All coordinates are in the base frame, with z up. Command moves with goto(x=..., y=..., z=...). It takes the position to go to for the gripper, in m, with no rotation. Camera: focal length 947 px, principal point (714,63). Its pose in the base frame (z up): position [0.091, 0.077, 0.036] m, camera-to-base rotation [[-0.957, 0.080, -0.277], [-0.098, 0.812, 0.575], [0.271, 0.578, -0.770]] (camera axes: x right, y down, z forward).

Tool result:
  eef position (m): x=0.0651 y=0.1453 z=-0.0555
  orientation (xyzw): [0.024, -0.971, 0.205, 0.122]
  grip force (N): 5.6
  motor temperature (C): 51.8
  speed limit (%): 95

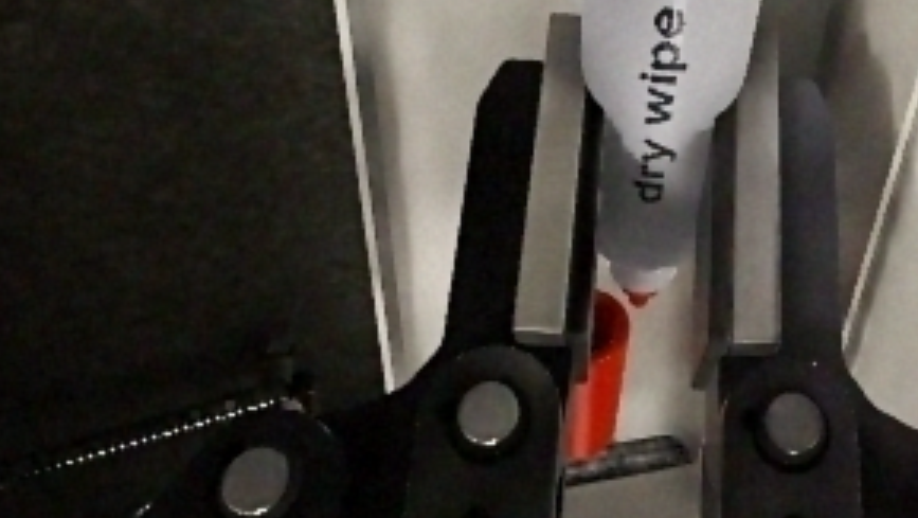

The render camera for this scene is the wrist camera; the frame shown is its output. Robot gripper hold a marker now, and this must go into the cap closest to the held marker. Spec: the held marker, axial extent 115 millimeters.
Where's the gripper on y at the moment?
0.1453 m

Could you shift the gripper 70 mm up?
goto(x=0.0651, y=0.1453, z=0.0145)

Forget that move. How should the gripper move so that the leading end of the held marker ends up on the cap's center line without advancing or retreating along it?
goto(x=0.0733, y=0.1453, z=-0.0595)
